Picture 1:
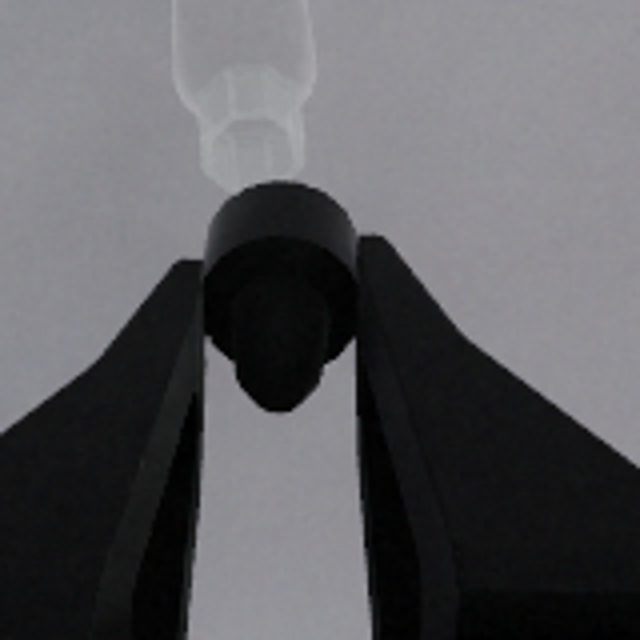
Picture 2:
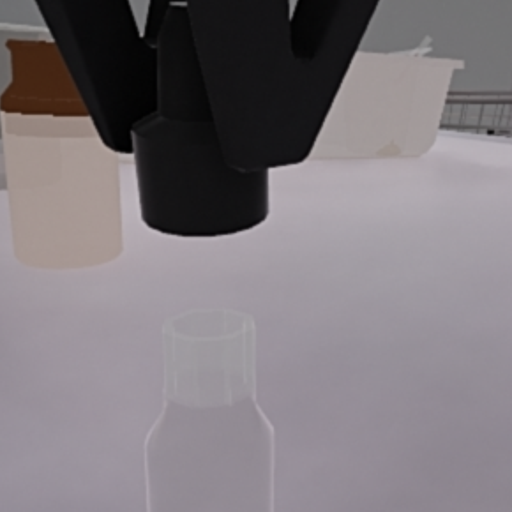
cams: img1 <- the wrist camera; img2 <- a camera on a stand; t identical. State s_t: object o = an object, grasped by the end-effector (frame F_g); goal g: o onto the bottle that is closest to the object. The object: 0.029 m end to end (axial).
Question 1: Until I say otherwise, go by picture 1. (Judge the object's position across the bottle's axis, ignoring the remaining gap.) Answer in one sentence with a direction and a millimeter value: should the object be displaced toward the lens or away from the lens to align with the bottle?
It should be displaced 3 mm toward the lens.

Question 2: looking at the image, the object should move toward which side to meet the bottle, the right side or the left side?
the left side

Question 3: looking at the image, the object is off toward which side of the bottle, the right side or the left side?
the right side

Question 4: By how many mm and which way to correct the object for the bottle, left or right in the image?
2 mm left

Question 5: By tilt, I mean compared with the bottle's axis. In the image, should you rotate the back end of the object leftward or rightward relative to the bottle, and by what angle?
Rightward, 3°

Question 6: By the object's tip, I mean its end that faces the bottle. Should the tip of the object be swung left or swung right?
It should be swung left.

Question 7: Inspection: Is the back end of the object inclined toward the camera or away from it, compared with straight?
The back end is inclined 9° toward the camera.
